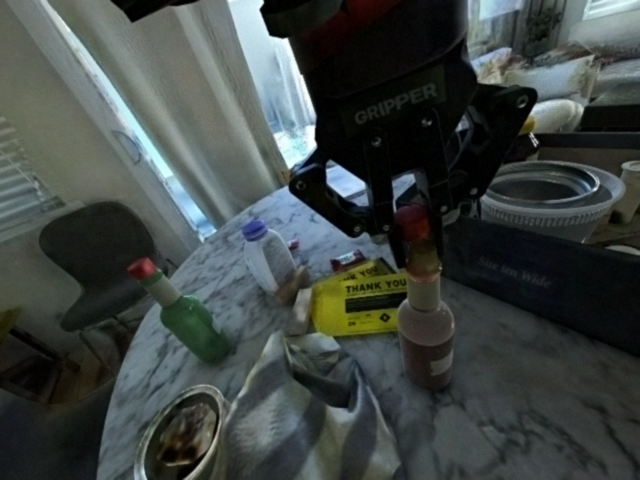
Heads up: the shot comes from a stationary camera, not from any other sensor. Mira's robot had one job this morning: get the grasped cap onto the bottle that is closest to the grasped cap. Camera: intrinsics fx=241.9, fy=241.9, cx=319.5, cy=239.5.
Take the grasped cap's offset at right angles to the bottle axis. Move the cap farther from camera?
No
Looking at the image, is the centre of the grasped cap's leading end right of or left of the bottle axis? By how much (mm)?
Left, 6.1 mm
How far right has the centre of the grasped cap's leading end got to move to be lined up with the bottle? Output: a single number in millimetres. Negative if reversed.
6.1
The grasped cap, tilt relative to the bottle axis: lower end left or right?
Right
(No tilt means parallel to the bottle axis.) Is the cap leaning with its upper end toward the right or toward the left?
Its upper end is leaning toward the left.
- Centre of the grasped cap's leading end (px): (412, 231)
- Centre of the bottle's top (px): (421, 246)
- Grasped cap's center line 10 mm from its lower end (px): (409, 220)
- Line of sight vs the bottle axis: 51°
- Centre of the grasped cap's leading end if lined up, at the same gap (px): (421, 236)
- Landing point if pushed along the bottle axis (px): (412, 240)
